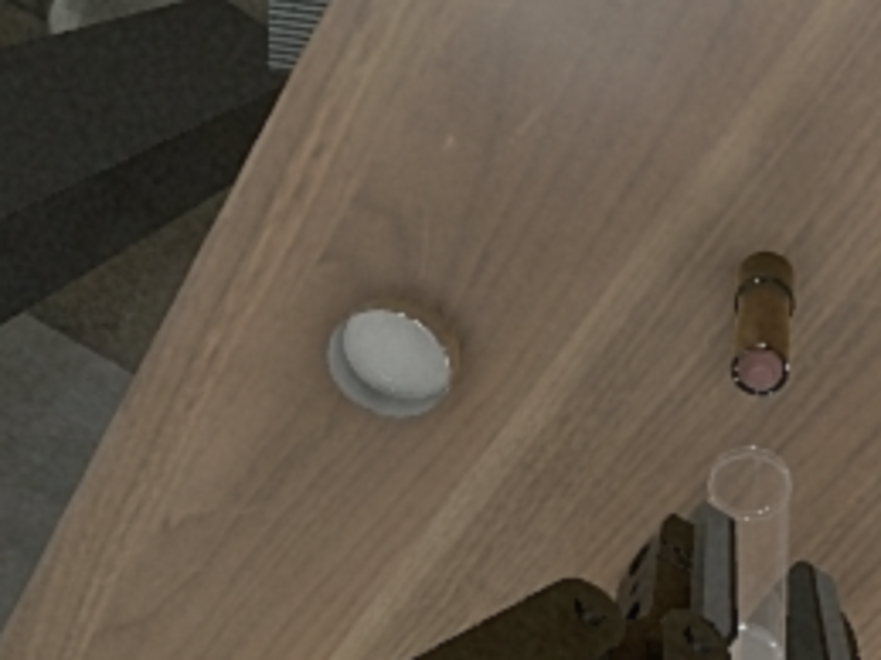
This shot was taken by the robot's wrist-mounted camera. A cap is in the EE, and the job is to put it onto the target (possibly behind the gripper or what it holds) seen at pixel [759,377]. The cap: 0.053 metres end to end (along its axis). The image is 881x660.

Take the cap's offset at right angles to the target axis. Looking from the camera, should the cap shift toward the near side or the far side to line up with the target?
Near side
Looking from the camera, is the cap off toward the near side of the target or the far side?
Far side
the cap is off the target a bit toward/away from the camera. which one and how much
away, 7 mm
